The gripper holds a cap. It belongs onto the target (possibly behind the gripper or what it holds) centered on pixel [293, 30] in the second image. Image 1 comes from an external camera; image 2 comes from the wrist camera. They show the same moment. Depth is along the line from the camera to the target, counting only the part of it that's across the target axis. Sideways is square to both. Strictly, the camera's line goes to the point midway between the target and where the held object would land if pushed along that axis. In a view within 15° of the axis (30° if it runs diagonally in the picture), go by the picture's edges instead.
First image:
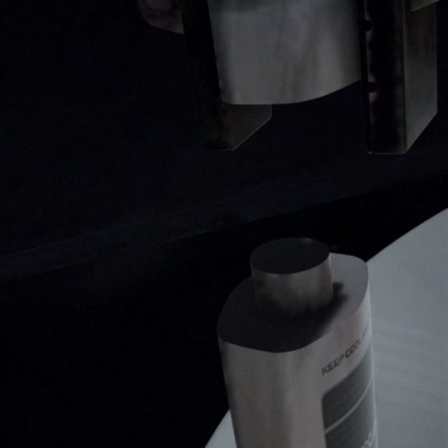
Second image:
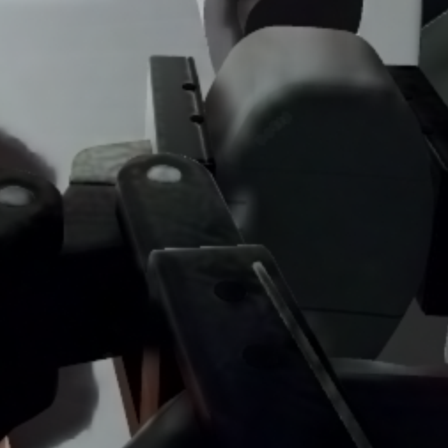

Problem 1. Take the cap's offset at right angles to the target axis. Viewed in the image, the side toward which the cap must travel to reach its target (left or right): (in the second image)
Right
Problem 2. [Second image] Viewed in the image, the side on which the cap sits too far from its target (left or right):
Left
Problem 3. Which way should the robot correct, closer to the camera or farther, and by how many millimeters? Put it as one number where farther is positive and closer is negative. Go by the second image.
-1.7 mm
